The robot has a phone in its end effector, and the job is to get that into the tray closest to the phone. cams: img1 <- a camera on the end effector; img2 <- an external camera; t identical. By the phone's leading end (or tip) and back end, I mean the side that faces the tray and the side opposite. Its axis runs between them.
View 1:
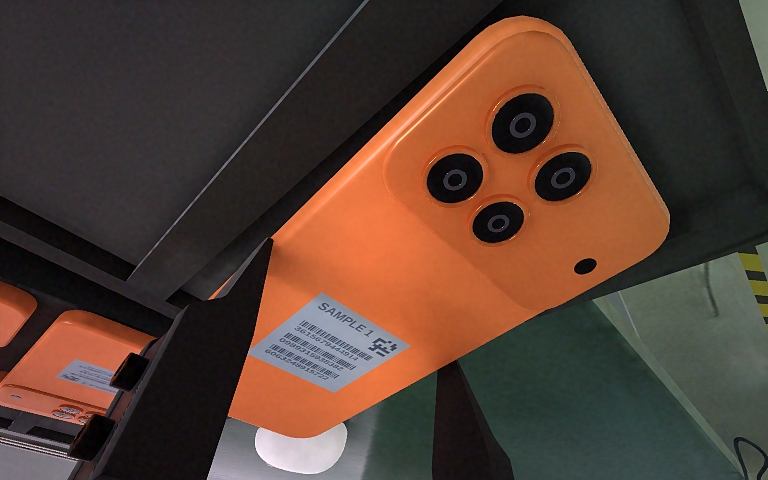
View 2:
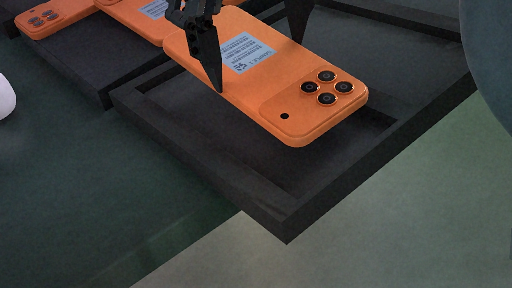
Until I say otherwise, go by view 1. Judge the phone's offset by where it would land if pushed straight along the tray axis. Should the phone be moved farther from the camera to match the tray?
Yes
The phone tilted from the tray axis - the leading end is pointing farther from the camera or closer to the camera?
farther
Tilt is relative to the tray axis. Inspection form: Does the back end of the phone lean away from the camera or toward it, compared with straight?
The back end leans 8.6° toward the camera.
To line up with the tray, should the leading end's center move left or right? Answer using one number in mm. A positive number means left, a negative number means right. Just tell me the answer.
-5.3
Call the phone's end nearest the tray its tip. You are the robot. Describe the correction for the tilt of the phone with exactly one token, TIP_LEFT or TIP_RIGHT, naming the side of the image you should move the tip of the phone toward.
TIP_RIGHT
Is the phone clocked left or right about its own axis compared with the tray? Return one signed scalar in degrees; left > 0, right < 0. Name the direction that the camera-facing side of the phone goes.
+1.0
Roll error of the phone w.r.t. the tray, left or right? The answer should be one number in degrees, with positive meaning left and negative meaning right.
+1.0
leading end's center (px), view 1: (369, 298)
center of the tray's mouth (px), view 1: (388, 263)
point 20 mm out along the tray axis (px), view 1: (384, 305)
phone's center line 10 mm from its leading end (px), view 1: (370, 322)
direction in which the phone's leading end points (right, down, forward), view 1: [-0.05, -0.62, 0.78]
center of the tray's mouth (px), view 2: (251, 104)
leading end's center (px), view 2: (259, 72)
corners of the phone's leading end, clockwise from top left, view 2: (158, 49), (231, 10), (374, 99), (296, 154)
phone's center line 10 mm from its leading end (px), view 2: (258, 62)
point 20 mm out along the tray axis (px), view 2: (246, 83)
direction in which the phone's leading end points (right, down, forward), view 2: [0.07, 0.69, 0.72]
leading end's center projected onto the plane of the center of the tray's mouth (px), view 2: (265, 99)
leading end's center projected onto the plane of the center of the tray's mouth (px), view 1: (377, 242)
